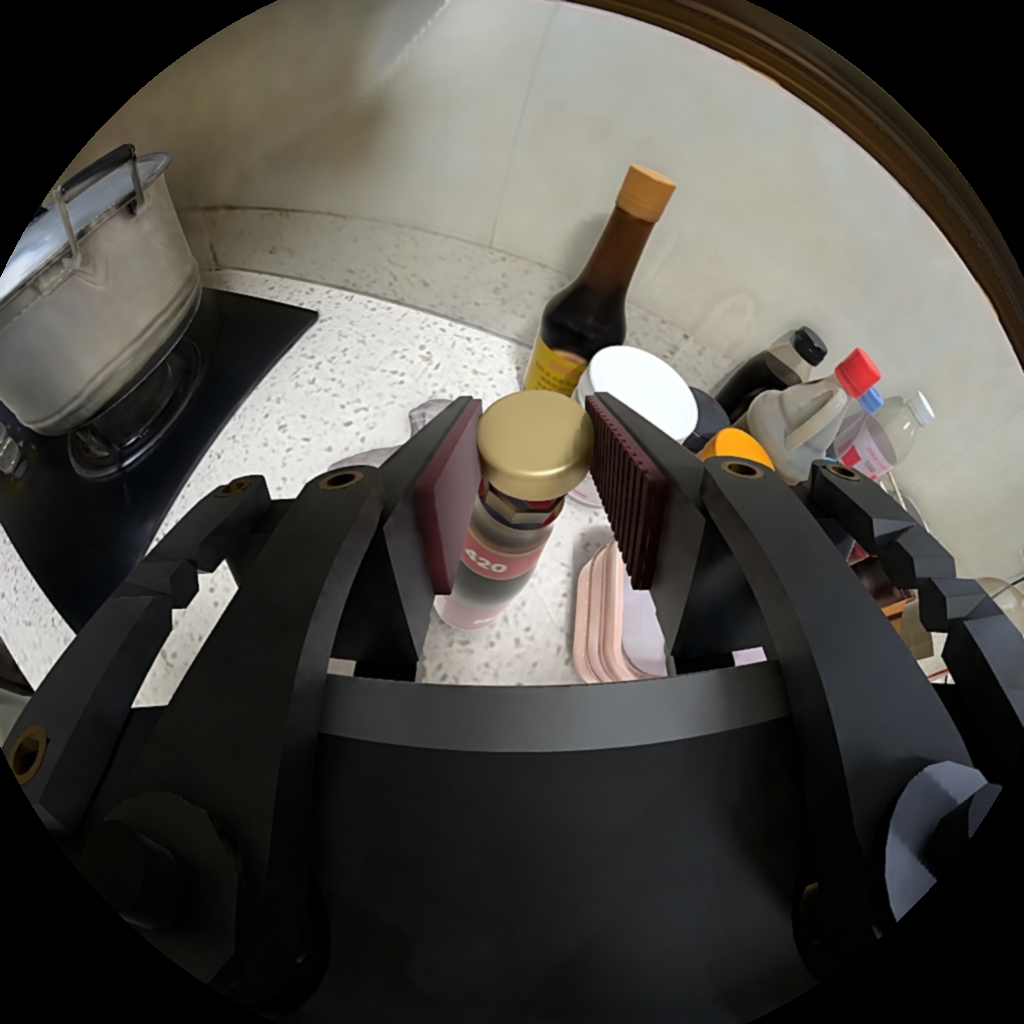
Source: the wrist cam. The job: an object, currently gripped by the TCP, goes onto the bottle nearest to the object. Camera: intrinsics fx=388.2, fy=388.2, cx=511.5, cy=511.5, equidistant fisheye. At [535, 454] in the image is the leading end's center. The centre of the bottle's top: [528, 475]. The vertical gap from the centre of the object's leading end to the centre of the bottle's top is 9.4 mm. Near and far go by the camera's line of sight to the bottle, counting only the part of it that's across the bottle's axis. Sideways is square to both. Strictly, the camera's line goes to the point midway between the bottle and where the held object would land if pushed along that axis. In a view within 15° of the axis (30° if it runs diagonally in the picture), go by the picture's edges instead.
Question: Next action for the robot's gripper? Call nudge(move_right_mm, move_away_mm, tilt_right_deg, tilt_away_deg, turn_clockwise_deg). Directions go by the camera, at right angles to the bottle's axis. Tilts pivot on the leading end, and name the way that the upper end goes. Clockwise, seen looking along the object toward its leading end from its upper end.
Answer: nudge(0.9, -1.6, 17, 0, 0)
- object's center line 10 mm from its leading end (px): [535, 431]
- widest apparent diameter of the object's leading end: 112 px
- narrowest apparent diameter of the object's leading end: 86 px
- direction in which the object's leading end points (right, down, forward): [0.06, 0.51, 0.86]
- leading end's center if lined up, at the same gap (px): [536, 459]
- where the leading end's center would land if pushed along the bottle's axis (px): [527, 470]
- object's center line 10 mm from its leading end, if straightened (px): [544, 435]
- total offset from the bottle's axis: 2 mm
